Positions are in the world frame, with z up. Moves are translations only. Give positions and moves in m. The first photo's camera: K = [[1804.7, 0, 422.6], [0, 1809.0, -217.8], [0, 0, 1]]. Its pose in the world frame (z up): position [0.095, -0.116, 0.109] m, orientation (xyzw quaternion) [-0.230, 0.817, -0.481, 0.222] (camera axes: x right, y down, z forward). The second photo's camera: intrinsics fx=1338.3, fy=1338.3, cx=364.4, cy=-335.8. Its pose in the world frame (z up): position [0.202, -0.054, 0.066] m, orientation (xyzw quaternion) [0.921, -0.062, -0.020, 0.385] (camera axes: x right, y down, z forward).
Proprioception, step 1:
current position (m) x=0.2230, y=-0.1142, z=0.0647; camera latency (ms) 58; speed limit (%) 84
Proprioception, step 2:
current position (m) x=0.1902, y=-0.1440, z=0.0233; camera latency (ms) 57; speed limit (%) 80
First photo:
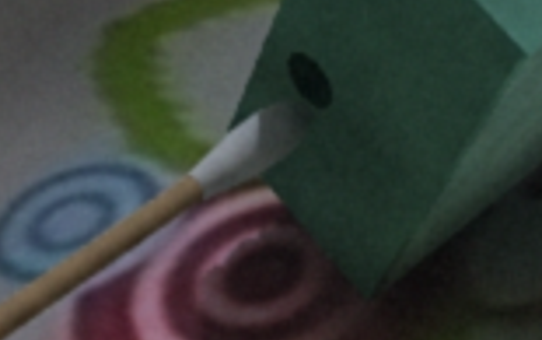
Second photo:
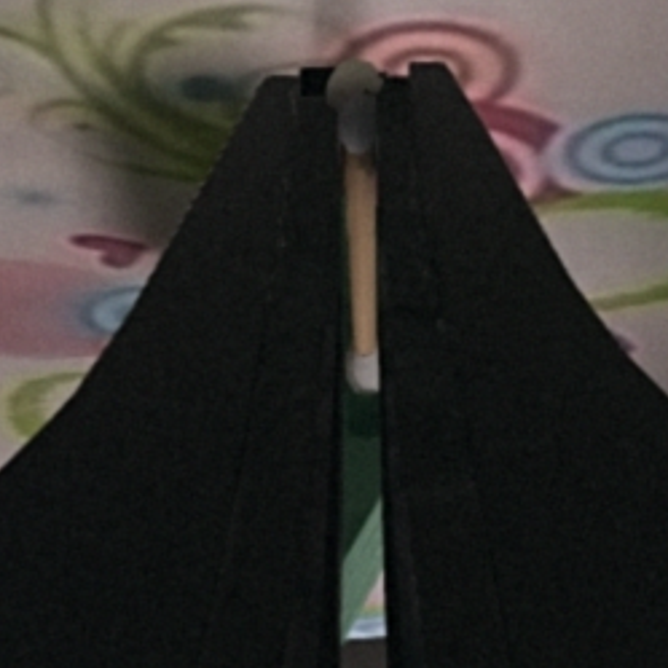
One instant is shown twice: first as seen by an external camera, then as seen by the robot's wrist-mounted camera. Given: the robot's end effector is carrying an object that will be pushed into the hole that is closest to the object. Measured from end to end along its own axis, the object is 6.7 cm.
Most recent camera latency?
57 ms
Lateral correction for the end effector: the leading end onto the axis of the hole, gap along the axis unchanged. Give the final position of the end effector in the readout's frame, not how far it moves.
x=0.1901, y=-0.1440, z=0.0257
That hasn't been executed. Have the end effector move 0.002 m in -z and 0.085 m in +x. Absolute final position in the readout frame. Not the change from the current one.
x=0.2752, y=-0.1440, z=0.0213
